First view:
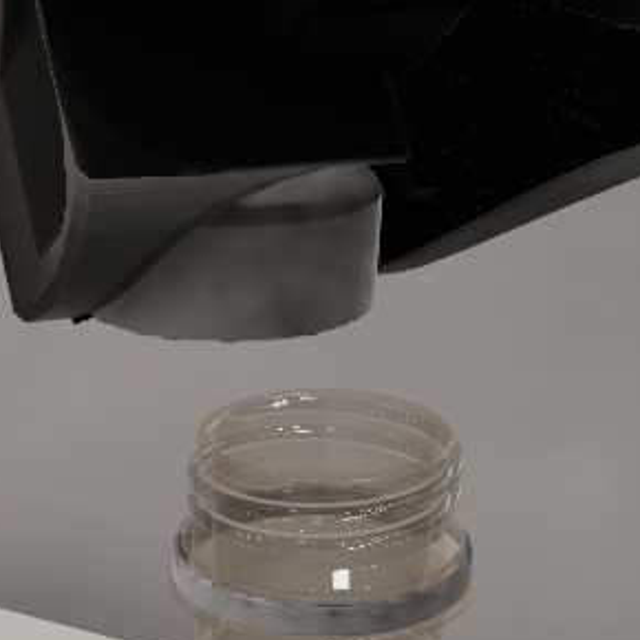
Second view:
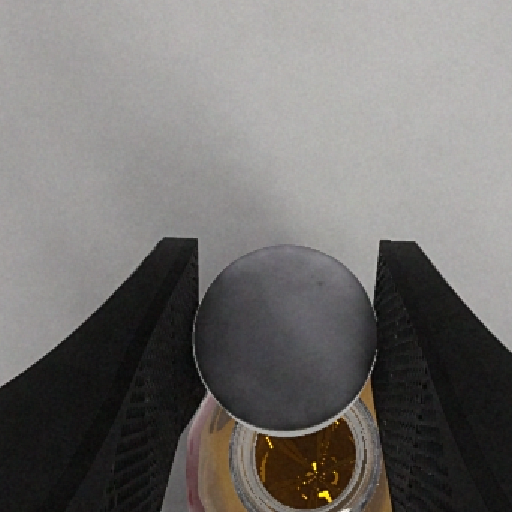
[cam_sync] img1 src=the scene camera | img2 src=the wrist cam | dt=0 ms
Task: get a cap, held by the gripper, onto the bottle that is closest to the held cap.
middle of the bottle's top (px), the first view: (322, 430)
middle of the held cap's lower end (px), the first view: (224, 298)
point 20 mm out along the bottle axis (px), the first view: (329, 228)
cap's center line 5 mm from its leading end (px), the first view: (225, 250)
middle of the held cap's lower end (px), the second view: (287, 345)
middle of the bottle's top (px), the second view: (303, 445)
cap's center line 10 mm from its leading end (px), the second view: (285, 333)
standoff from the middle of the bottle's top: 9.4 mm
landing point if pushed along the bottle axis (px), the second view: (289, 354)
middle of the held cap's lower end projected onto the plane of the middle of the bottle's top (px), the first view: (223, 385)
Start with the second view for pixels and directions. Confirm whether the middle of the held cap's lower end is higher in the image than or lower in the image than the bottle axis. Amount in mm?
higher, 15.9 mm
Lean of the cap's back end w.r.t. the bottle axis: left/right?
right
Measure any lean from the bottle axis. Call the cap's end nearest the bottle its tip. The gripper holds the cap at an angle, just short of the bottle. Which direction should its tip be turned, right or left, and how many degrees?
Right, 1.5 degrees
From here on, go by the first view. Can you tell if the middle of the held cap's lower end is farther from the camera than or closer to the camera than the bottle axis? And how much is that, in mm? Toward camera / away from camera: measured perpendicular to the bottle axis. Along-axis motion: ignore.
farther, 12.7 mm
